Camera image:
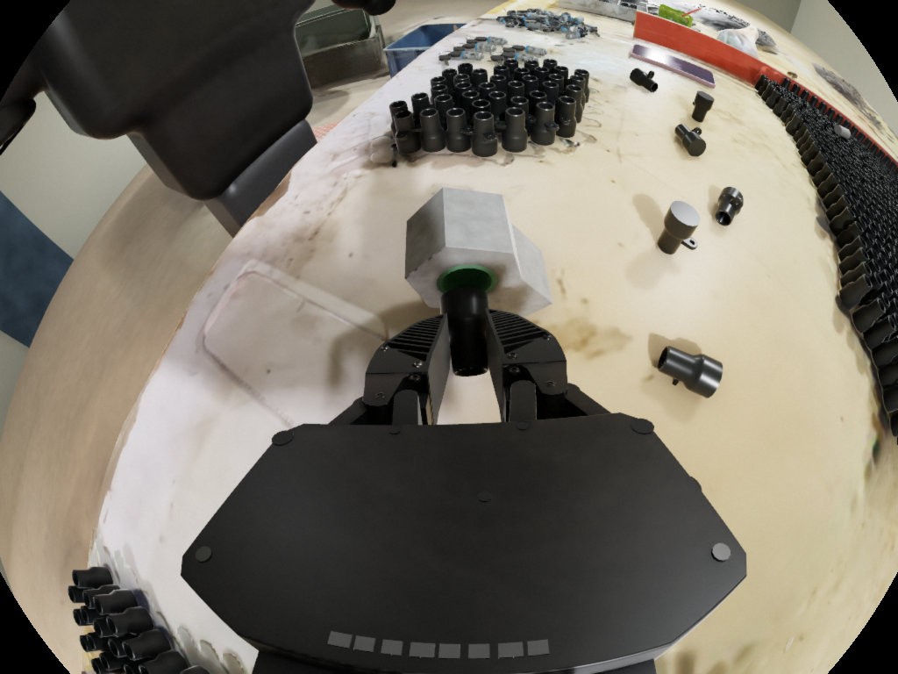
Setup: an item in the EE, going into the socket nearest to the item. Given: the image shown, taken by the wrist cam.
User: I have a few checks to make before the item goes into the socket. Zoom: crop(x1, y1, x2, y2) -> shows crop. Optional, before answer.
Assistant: crop(380, 210, 560, 390)
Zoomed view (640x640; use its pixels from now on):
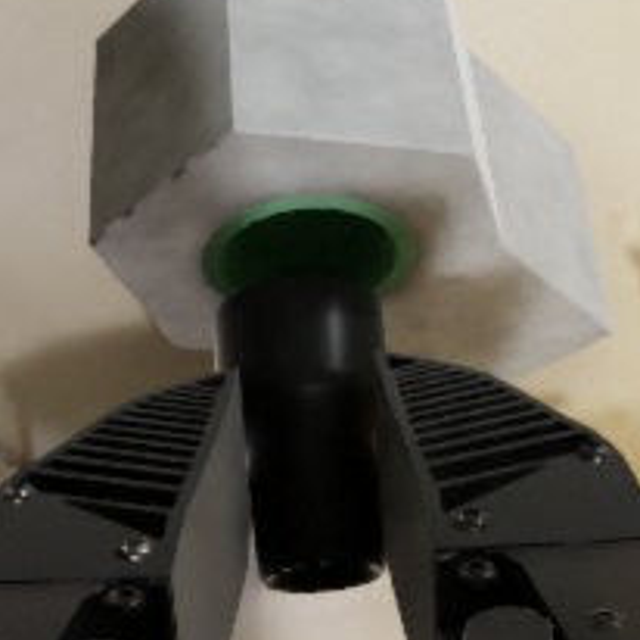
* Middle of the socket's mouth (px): (309, 260)
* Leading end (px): (298, 316)
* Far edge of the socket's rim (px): (312, 306)
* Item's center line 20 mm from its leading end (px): (310, 438)
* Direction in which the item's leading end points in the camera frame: [-0.07, -0.94, 0.34]
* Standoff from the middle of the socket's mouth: 6.3 mm
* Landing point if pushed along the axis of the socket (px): (295, 282)
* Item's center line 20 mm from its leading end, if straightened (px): (306, 434)

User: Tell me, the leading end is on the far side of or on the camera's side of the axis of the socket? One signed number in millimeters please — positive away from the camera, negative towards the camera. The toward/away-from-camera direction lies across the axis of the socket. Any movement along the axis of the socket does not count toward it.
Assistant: 5.9

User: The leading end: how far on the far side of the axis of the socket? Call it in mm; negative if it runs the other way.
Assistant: 5.9

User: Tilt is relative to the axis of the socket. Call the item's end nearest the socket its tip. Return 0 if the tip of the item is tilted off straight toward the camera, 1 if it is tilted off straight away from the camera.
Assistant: 0

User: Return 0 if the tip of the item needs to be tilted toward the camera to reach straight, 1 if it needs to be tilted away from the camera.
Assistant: 1
